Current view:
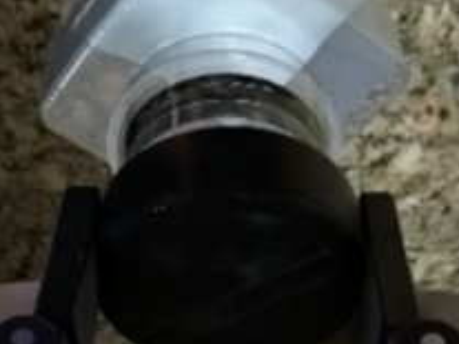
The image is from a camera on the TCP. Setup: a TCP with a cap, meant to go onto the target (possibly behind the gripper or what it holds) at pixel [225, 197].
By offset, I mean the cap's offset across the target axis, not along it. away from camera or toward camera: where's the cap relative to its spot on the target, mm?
toward camera, 3 mm

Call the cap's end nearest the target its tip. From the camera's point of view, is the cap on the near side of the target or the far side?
The near side.
